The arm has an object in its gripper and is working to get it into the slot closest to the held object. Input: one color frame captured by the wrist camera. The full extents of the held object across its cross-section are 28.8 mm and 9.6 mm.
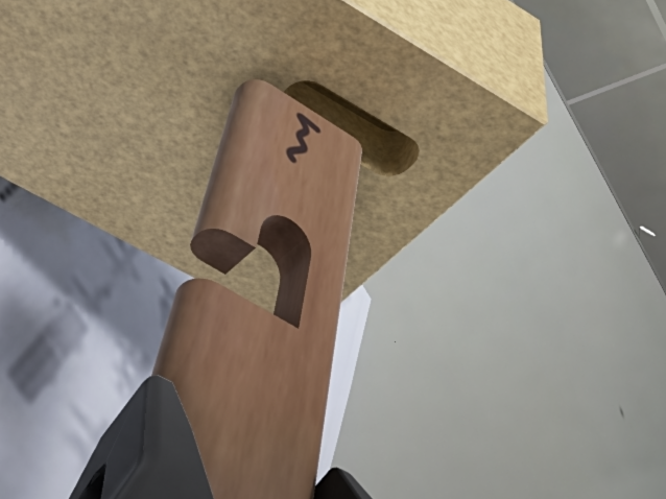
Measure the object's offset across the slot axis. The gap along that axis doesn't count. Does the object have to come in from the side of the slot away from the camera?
No
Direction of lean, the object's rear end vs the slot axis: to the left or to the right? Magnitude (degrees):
0°
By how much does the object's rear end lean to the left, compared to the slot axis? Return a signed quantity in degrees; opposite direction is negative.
0
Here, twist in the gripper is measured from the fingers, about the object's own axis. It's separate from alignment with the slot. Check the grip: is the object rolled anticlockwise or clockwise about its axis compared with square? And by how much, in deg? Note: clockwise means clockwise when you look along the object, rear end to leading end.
2° clockwise
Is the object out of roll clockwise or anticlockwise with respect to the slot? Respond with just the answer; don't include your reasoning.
Clockwise
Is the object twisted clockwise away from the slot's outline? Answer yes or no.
Yes
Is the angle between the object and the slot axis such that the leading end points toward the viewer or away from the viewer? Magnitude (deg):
1° toward
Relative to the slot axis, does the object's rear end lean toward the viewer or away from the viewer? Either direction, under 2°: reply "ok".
ok
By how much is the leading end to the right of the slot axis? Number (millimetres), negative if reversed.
-10.1
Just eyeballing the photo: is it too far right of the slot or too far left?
It's too far left.
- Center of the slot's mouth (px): (348, 129)
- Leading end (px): (298, 124)
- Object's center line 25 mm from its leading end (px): (278, 215)
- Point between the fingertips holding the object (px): (228, 454)
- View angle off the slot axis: 41°
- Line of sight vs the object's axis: 42°
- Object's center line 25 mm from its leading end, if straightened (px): (279, 213)
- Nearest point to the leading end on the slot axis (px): (345, 151)
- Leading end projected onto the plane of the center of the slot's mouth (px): (302, 103)
